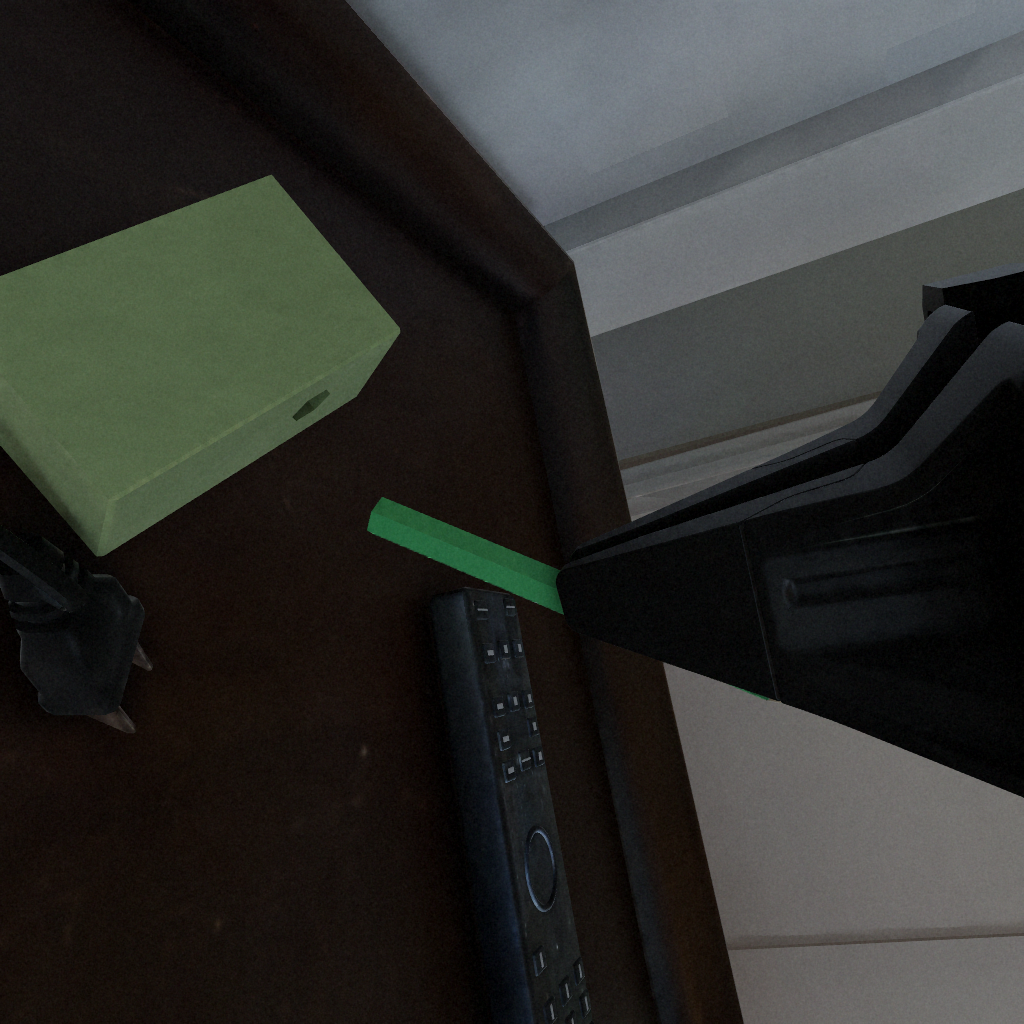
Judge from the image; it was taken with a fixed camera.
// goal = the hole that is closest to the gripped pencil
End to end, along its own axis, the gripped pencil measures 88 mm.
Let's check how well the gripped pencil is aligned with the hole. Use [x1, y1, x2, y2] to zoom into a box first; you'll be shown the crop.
[170, 330, 500, 660]
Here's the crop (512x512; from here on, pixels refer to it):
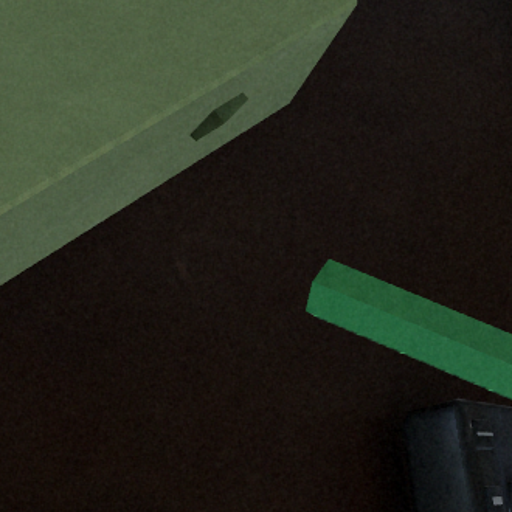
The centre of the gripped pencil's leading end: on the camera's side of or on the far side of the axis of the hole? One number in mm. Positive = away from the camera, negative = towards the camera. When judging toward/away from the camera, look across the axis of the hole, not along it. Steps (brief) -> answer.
Leading end at (321, 287), hole at (219, 116)
Gap along the axis ≈ 20.8 mm
Pushed straight in, it lands at (207, 153)
Its miss has a component of 21.0 px away from the camera
Scale that way ≈ 1.83 px/mm
Offset = 21.0 / 1.83 = 11.5 mm
=> 11.5
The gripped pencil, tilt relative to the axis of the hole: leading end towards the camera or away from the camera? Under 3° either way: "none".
Away
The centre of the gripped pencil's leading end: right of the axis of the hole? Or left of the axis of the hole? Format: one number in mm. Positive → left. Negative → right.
3.7
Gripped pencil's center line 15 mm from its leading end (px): (434, 334)
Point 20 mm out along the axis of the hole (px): (337, 256)
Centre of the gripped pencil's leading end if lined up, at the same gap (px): (341, 261)
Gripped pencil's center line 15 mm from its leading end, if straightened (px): (402, 383)
